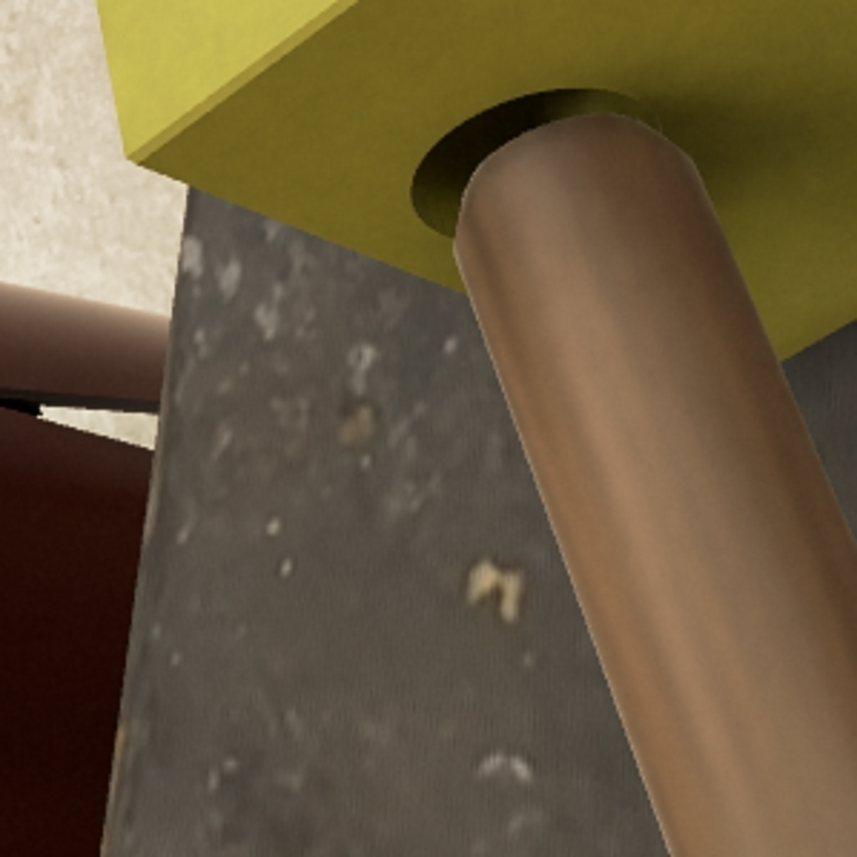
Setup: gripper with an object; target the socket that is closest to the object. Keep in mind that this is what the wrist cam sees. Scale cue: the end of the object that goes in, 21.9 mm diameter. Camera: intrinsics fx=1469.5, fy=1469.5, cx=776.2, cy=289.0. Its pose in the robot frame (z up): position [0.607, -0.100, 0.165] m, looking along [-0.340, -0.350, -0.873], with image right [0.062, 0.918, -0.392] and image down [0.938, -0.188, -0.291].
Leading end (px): (559, 168)
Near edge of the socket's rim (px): (514, 98)
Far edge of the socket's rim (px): (561, 232)
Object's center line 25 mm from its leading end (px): (658, 421)
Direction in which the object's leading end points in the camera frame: [-0.37, -0.85, 0.37]
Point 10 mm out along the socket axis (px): (571, 264)
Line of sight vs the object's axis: 61 degrees
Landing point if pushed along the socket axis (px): (556, 157)
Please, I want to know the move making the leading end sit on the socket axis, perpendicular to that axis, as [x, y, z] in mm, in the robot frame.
[0.6, -2.0, -0.5]
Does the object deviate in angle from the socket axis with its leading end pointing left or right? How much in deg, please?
2 degrees left
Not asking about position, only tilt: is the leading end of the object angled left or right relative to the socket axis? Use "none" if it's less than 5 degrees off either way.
none
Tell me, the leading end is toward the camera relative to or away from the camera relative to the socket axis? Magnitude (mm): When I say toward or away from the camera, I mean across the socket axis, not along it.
1.3 mm toward
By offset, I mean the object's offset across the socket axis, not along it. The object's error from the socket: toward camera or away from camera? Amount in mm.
Toward camera, 1.3 mm.
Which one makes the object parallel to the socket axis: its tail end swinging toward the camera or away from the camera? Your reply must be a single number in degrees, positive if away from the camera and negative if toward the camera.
-4
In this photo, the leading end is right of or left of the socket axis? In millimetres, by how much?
1.7 mm right
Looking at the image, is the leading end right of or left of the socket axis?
Right
